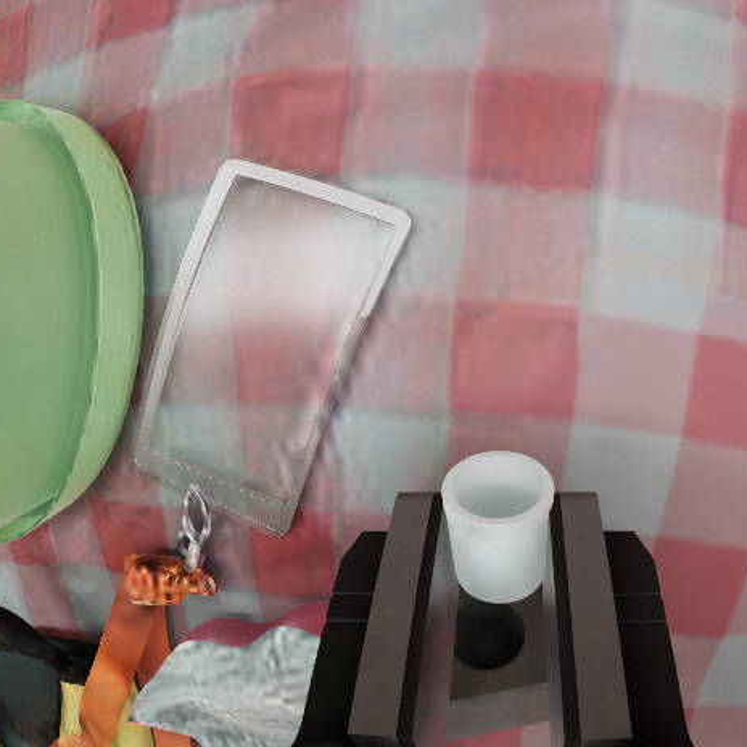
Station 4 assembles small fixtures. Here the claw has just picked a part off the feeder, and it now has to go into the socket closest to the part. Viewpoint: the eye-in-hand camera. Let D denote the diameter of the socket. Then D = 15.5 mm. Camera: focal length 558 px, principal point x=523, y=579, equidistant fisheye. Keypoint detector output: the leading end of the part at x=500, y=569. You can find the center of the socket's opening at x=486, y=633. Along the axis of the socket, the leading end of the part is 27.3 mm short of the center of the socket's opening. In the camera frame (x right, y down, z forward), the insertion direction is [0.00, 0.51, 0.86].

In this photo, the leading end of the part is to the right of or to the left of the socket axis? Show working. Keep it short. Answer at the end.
Leading end at x=500, y=569, socket at x=486, y=633
Gap along the axis ≈ 27.3 mm
Pushed straight in, it lands at x=505, y=642
Its miss has a component of 18.4 px right
Scale that way ≈ 5.08 px/mm
Offset = 18.4 / 5.08 = 3.6 mm
Answer: Right
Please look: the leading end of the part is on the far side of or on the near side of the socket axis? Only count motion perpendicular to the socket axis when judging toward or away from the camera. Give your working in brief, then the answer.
Leading end at x=500, y=569, socket at x=486, y=633
Gap along the axis ≈ 27.3 mm
Pushed straight in, it lands at x=505, y=642
Its miss has a component of 11.0 px to the near side
Scale that way ≈ 4.61 px/mm
Offset = 11.0 / 4.61 = 2.4 mm
Answer: Near side
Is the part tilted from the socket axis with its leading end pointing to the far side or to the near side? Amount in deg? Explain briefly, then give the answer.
If it were straight, the part would be seen about 32° from end-on
It's seen about 39° from end-on
Its rear end leans 39 - 32 = 7° to the far side, so its leading end points to the near side
Answer: 7 deg to the near side
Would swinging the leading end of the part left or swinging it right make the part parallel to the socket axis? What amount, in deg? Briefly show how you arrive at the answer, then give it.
Leading end at x=500, y=569
10 mm back along its center line: x=499, y=524
If it were straight, that would be at x=498, y=531
The difference has a component of 1.8 px right
At about 7.21 px/mm, that's 1.8 / 7.21 = 0.2 mm
Its rear end leans asin(0.2 / 10) = 1° that way, so its leading end points left
Answer: 1 deg right
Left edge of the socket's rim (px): x=447, y=637
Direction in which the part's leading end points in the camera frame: [-0.01, 0.61, 0.79]
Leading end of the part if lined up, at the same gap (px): x=476, y=558
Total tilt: 7 deg
